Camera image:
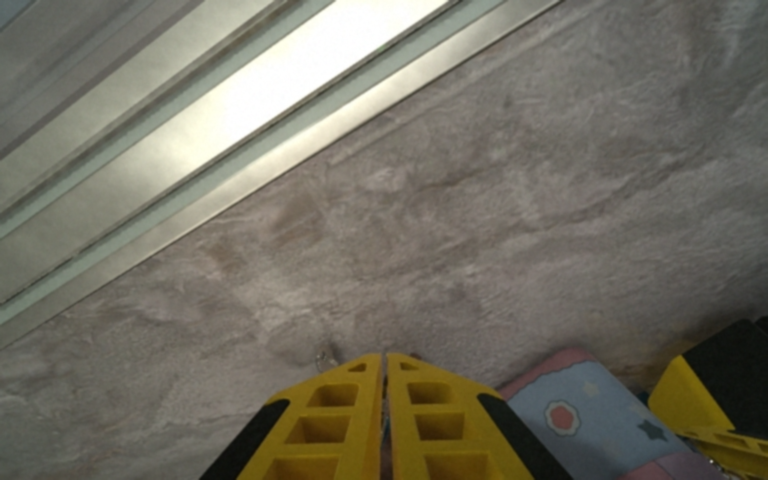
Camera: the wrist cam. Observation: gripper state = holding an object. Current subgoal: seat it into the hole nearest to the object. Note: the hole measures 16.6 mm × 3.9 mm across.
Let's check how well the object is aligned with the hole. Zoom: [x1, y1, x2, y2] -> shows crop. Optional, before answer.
[290, 310, 460, 480]
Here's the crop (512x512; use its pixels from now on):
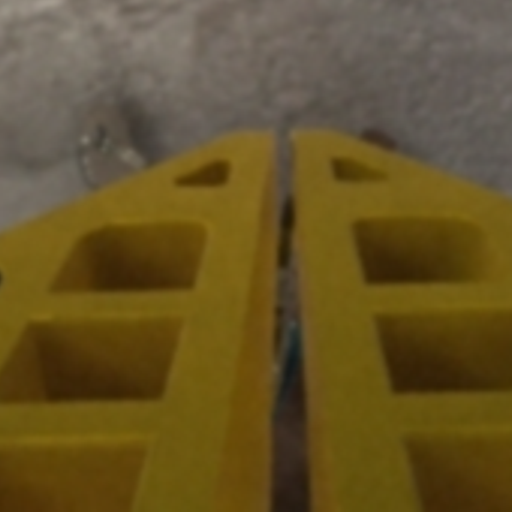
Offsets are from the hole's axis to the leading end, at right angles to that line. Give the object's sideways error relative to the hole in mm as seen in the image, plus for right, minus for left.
+1 mm
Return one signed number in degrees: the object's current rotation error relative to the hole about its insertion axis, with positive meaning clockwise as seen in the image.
-10
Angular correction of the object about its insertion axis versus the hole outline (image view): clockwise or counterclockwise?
clockwise
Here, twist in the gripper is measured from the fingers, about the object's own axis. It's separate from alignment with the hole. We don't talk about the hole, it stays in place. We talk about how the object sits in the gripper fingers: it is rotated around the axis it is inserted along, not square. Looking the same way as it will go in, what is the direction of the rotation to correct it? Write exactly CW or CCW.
CCW
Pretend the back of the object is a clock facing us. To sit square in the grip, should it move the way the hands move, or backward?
It should move backward, 14°.
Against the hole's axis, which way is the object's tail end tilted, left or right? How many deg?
1° left
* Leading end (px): (274, 381)
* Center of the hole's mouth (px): (267, 390)
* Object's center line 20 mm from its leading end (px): (285, 270)
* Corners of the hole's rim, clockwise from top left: (280, 327), (305, 340), (252, 464), (224, 447)
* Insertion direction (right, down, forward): [-0.08, 0.94, 0.34]
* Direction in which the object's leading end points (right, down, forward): [-0.07, 0.94, 0.33]
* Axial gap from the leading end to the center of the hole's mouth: 3 mm
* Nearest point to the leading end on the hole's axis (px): (269, 376)
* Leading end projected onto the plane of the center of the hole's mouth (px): (272, 396)
